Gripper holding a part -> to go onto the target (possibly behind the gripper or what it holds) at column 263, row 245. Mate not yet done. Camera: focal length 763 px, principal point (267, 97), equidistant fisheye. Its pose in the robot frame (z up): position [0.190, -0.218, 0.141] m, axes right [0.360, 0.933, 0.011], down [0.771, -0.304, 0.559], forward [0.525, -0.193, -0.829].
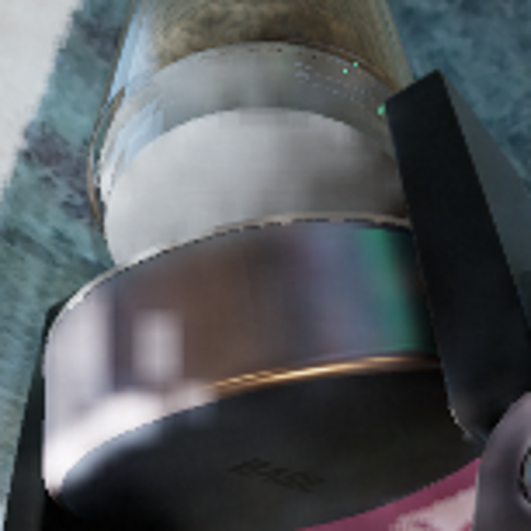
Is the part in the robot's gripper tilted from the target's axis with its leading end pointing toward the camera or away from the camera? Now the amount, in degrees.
9° toward

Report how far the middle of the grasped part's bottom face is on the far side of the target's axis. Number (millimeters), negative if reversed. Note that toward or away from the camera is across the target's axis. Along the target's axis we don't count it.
0

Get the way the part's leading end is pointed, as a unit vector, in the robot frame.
[-0.21, -0.10, -0.97]

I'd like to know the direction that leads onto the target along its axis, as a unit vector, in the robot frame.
[0.00, 0.00, -1.00]

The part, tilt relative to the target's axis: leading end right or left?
left

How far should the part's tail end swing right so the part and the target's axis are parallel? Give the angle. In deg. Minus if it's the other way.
-10

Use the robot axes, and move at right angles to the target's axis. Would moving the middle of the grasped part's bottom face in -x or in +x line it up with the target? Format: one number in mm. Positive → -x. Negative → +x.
0

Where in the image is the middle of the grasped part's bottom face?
(268, 346)

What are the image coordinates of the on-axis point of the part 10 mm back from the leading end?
(287, 435)

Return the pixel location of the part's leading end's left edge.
(49, 374)

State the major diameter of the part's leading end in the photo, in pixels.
440

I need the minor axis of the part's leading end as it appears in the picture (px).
214

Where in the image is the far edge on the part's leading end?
(264, 428)

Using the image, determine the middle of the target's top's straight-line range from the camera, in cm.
8.8 cm

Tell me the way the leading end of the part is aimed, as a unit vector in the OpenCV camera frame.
[-0.18, -0.67, 0.72]

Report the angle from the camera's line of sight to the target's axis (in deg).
45

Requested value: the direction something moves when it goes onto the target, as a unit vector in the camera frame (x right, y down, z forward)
[-0.01, -0.56, 0.83]

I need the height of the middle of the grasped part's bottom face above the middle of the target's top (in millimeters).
14

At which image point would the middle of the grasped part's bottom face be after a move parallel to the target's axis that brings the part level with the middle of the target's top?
(266, 247)

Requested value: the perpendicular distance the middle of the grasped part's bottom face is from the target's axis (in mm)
1
